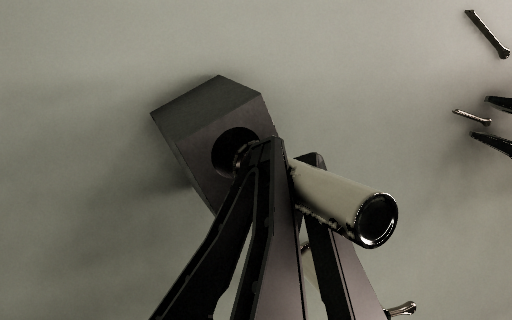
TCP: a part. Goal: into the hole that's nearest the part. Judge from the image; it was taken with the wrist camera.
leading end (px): (253, 163)
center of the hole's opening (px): (237, 153)
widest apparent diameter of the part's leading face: 48 px
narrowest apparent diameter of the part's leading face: 41 px
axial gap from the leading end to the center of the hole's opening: 8.1 mm
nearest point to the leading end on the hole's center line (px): (245, 160)
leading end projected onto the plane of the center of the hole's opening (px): (244, 156)
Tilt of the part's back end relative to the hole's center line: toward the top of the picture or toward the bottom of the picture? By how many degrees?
7° up
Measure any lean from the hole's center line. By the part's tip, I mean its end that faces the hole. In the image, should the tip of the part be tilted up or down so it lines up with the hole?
up
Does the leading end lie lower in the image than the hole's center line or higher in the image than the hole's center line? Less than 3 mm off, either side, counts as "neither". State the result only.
neither
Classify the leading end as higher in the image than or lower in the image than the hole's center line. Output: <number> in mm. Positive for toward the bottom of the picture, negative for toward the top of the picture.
2.0
